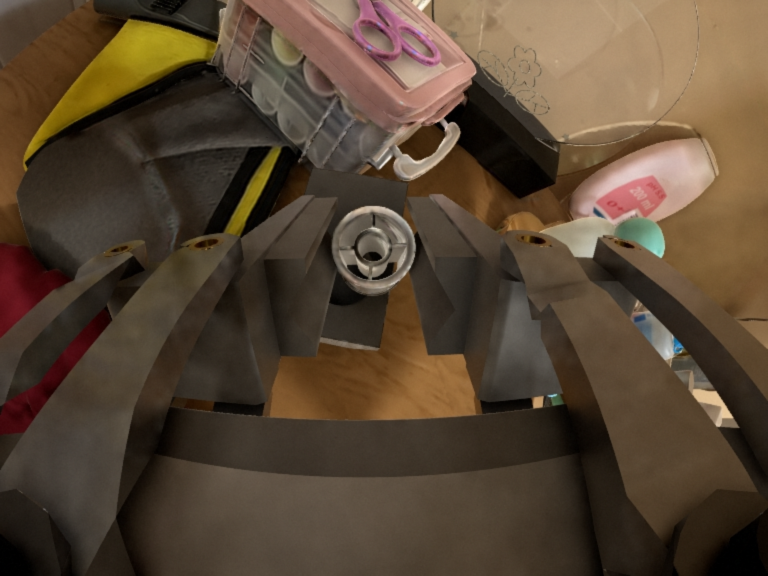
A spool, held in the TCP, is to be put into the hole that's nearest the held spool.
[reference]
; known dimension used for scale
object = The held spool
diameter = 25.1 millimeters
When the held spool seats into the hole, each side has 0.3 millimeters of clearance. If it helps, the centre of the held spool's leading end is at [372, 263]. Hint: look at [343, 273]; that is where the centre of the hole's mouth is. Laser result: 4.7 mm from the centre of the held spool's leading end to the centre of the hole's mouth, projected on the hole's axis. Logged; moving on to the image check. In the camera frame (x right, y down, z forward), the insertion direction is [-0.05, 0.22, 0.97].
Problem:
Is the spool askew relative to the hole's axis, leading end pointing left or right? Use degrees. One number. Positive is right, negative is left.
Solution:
1

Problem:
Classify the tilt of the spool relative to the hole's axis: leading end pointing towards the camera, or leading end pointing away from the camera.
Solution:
away

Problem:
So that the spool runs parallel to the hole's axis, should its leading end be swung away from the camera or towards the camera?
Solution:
towards

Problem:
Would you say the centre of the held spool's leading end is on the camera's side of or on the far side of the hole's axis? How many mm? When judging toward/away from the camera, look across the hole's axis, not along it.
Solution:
far side, 1.8 mm

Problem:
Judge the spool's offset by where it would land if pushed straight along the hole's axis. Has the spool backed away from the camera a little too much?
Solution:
Yes
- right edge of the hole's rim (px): [375, 270]
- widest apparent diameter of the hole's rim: 65 px
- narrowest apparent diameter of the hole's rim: 63 px
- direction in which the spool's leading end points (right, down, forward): [-0.04, 0.07, 1.00]
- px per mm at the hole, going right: 2.5
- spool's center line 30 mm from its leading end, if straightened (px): [374, 234]
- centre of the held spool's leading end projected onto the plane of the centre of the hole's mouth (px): [371, 266]
